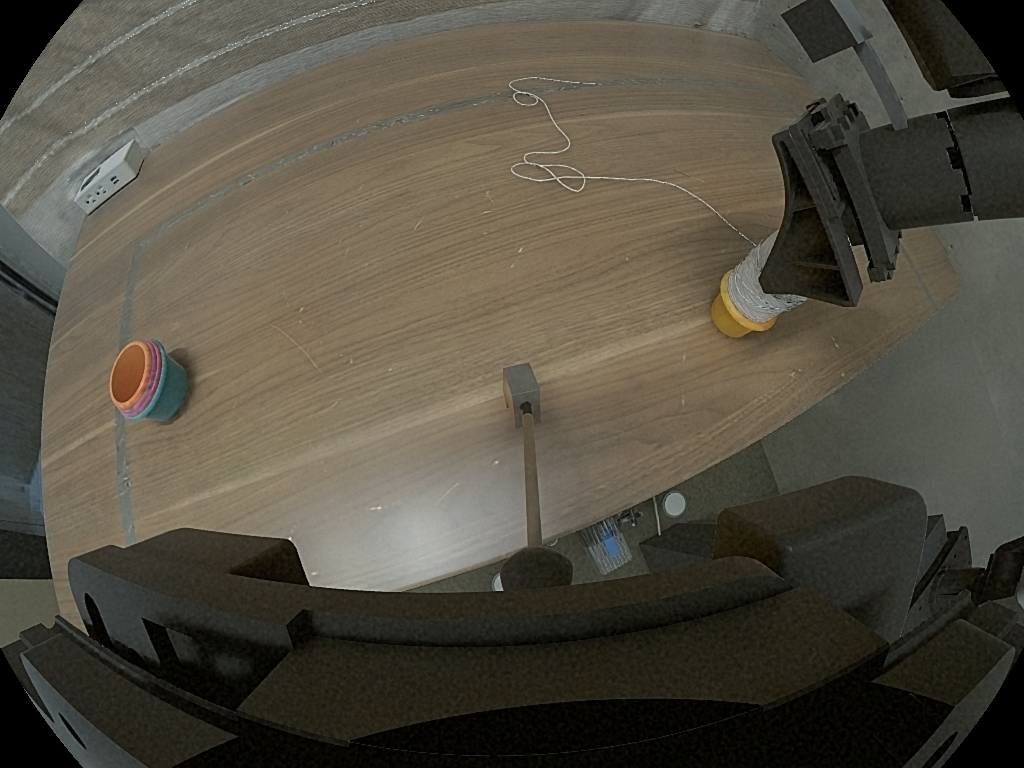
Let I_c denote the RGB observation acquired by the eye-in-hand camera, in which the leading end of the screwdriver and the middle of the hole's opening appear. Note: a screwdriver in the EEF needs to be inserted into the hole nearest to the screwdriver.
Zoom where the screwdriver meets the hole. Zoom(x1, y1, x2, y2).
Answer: zoom(490, 360, 590, 460)
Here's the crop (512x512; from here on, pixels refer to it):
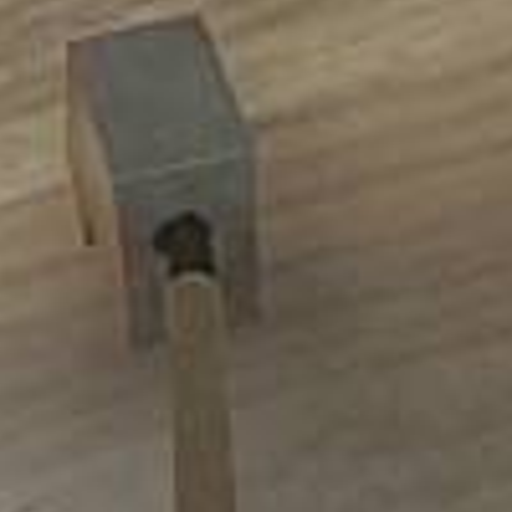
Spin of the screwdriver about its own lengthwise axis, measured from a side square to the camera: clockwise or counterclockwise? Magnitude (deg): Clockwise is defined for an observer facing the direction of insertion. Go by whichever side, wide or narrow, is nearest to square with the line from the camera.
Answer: Unclear from this view: somewhere between 20° clockwise and 17° counterclockwise. A closer look or another angle would help.
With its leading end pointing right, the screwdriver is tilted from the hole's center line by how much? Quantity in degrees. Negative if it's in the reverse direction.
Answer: 10
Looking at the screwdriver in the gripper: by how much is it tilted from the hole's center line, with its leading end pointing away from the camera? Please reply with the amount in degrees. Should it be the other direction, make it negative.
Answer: 13
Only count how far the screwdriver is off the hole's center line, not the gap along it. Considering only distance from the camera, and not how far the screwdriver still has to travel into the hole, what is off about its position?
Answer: It is too close to the camera
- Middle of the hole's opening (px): [182, 236]
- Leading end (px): [188, 215]
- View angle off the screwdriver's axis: 38°
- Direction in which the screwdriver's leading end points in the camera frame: [0.00, -0.57, 0.82]
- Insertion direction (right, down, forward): [-0.23, -0.69, 0.69]
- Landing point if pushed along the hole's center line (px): [182, 198]
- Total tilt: 17°
